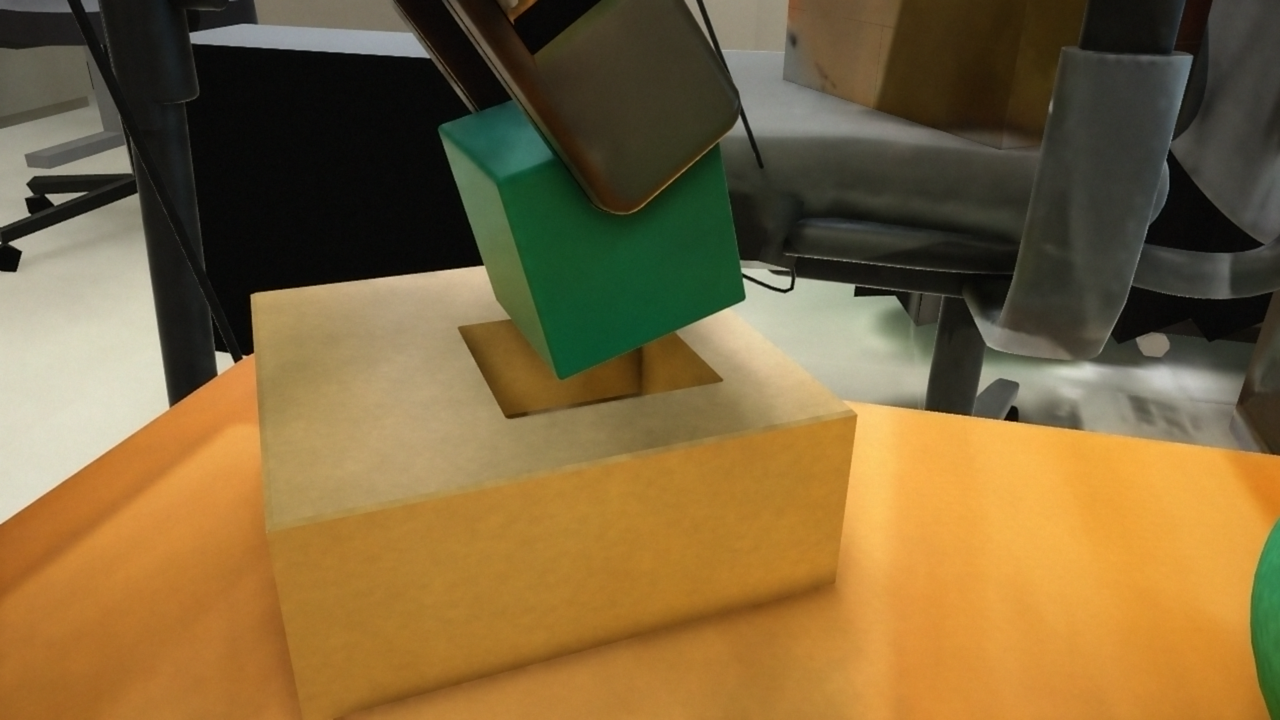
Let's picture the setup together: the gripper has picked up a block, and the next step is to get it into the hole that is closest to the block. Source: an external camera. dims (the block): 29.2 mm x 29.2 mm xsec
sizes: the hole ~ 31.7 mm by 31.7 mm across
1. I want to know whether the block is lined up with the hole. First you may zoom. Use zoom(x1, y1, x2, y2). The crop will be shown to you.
zoom(320, 20, 830, 530)
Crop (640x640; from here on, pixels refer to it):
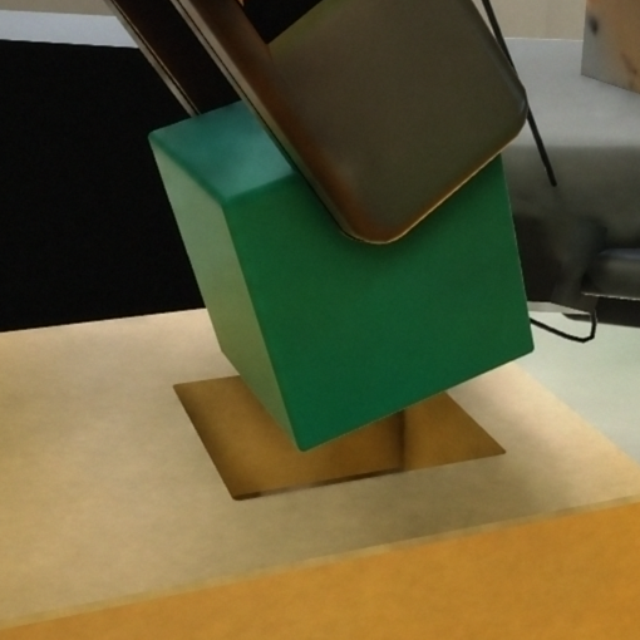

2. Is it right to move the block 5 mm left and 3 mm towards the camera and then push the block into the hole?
Not yet. Tilt the block's rear end 13° right and 7° away from the camera, pivoting on its leading end. Roll it 3° clockwise, as seen from its rear end. Then make that move, and guide it straight in.

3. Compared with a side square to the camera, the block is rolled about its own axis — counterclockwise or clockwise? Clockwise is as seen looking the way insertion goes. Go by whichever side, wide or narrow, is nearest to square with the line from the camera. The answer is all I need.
counterclockwise

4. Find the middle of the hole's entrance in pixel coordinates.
[330, 417]

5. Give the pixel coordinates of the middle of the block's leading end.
[370, 353]

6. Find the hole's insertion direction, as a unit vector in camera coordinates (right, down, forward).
[-0.01, 0.90, 0.44]

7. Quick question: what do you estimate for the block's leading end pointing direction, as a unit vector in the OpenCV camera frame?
[0.21, 0.82, 0.54]

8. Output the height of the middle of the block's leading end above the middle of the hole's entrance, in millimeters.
7 mm

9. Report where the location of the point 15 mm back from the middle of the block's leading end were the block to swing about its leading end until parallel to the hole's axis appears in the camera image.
[370, 230]

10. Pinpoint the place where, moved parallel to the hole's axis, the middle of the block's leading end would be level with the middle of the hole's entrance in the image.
[370, 407]

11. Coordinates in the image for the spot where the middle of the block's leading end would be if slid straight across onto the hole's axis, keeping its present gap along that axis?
[329, 361]
